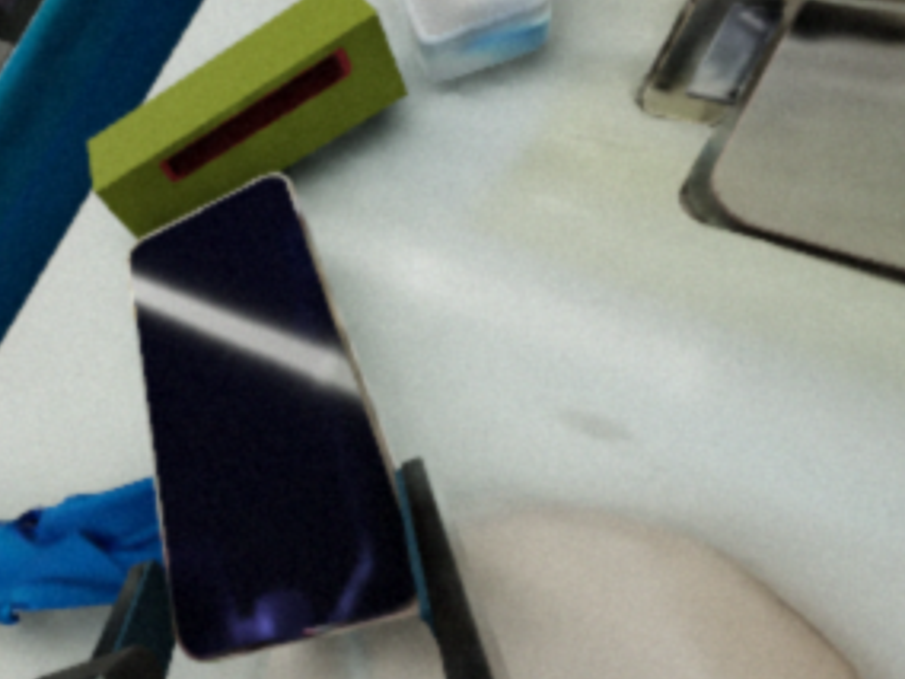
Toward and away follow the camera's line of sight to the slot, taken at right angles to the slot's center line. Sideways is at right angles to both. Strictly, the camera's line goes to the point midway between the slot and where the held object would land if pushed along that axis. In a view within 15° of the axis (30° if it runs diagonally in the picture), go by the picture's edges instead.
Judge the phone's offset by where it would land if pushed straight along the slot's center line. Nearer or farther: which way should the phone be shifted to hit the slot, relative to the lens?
Nearer
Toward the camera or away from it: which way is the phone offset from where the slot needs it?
Away
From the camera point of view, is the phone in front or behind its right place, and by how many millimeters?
Behind, 22.5 mm
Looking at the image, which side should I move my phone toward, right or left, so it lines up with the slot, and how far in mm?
Right, 32.0 mm
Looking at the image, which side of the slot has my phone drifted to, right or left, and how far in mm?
Left, 32.0 mm
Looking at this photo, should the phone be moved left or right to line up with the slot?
It should be moved right.
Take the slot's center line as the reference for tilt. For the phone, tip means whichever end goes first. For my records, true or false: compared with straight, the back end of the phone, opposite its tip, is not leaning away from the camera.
False
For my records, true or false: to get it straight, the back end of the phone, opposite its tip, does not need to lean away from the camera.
True
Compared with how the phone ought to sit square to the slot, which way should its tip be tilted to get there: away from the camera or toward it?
Away from the camera
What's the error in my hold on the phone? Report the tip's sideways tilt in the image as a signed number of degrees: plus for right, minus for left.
5°
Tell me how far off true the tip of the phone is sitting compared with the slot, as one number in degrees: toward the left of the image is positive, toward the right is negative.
-5°
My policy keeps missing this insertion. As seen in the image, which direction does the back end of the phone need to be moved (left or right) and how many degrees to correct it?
Right, 5 degrees
